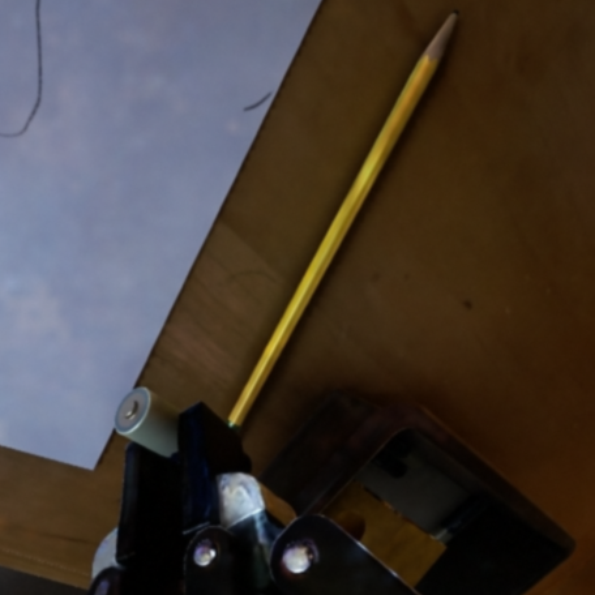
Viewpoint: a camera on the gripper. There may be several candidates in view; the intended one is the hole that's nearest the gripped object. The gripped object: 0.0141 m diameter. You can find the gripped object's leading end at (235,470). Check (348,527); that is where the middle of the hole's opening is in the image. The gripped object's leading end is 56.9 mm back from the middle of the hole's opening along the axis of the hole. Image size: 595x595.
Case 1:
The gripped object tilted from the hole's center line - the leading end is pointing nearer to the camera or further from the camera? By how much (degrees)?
further, 14.3 degrees
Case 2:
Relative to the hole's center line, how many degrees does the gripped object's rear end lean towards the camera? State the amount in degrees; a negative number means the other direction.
14.3
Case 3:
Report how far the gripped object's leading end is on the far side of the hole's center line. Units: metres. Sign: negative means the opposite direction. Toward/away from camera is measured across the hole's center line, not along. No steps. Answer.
0.0064
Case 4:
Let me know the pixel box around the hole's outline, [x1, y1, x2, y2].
[332, 509, 365, 546]
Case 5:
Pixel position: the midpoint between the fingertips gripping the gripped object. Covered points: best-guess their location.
(184,439)
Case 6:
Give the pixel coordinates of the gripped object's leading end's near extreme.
(249,478)
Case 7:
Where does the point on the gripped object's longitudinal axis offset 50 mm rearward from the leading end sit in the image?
(128,408)
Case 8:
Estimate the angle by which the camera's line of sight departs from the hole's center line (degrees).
37.8 degrees
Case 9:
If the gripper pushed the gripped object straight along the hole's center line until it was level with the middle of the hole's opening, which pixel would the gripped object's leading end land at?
(334,525)
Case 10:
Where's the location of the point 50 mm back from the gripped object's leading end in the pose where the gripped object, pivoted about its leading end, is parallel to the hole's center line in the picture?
(112,401)
